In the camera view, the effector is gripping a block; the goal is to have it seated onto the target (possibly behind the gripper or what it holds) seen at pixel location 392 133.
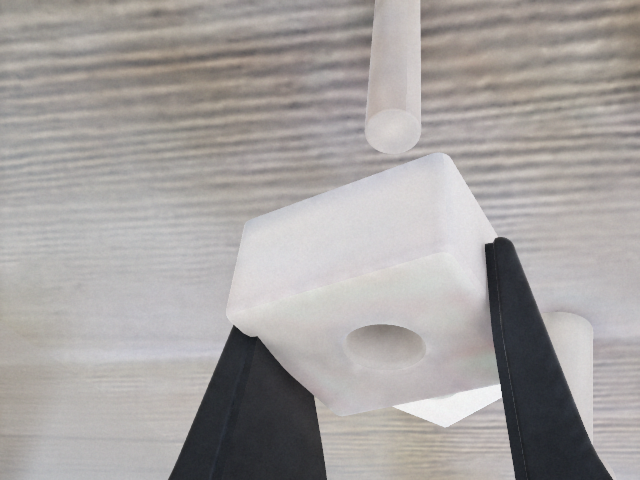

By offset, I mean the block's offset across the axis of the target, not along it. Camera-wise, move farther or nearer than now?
Nearer

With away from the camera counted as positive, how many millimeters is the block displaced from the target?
5 mm

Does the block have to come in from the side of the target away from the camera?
Yes

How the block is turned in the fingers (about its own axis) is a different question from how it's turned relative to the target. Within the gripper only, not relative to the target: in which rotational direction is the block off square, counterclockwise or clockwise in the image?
Counterclockwise

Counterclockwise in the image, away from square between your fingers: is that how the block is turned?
Yes
